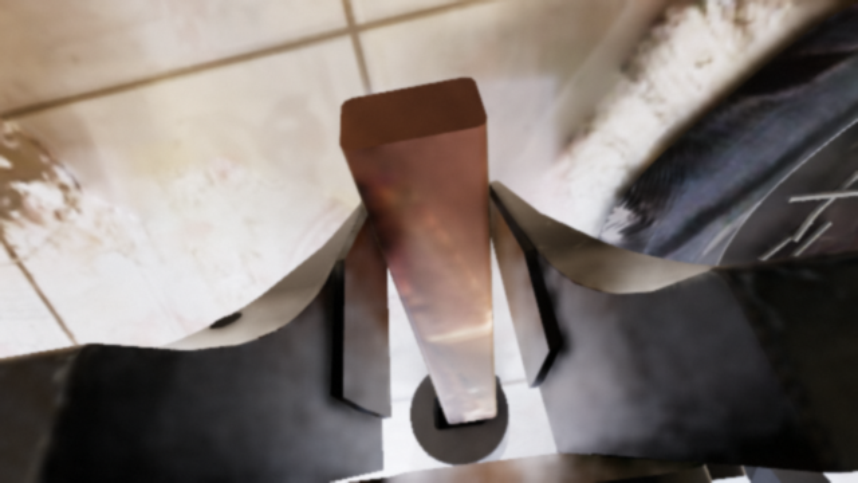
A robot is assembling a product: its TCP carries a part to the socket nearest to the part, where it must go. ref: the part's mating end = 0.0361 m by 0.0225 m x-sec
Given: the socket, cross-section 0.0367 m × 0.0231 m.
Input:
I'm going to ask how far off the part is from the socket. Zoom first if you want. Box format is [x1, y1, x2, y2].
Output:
[400, 330, 540, 470]
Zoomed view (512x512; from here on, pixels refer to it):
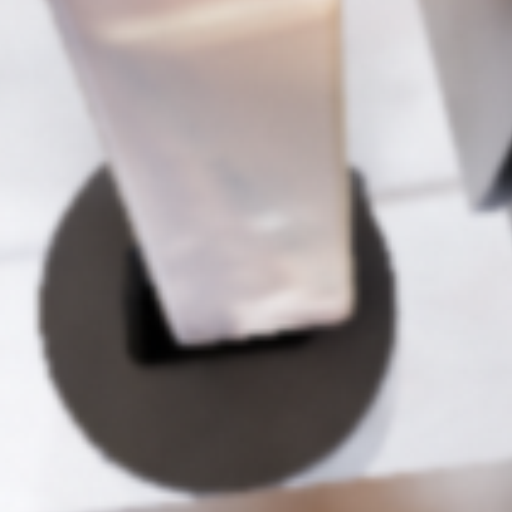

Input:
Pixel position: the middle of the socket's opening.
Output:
(214, 294)

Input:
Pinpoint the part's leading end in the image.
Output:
(255, 274)

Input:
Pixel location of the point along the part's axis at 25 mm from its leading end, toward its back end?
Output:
(247, 234)

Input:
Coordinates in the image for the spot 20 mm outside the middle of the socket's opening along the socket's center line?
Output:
(203, 263)

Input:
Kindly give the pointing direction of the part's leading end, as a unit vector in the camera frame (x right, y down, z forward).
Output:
[0.14, 0.60, 0.79]

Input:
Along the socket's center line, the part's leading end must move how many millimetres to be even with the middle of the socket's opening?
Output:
Can't tell exactly from this far: roughly 0 to 5 mm. A closer look would settle it.

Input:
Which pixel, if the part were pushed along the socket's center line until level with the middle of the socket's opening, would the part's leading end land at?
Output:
(255, 276)

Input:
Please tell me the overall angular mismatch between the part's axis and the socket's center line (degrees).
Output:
2 degrees
